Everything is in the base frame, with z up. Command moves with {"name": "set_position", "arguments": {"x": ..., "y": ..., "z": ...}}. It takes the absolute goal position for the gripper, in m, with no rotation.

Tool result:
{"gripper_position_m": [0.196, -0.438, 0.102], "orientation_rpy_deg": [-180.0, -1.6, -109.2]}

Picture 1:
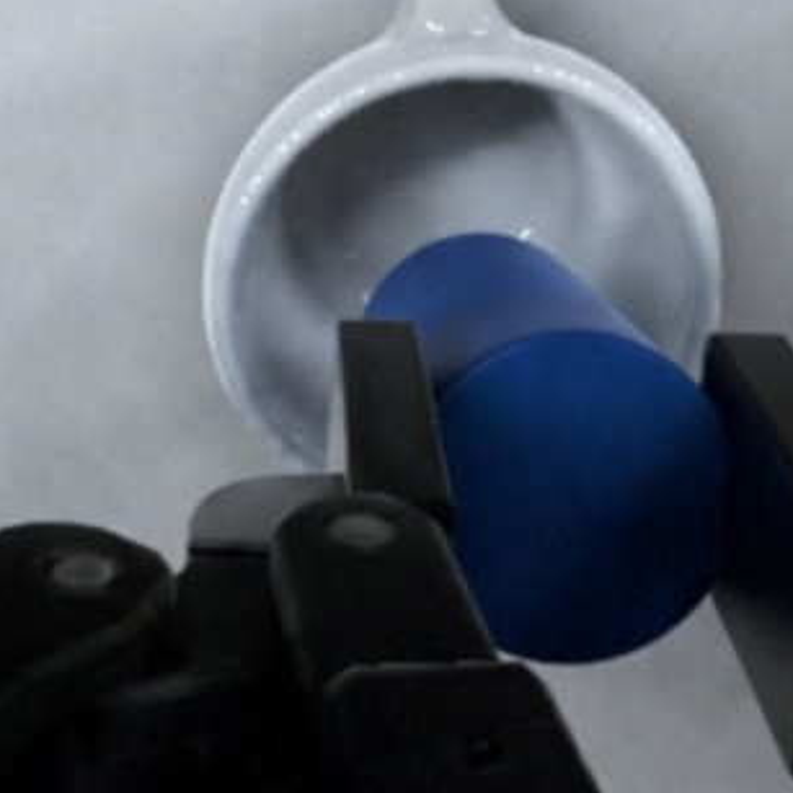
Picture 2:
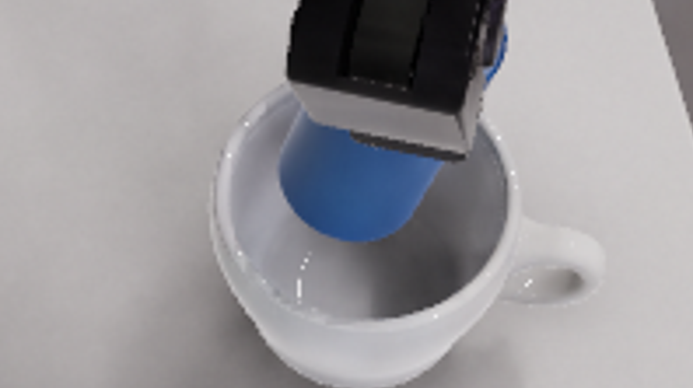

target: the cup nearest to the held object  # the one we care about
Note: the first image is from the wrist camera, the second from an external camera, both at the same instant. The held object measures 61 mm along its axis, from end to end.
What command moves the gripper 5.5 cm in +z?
{"name": "set_position", "arguments": {"x": 0.196, "y": -0.438, "z": 0.157}}
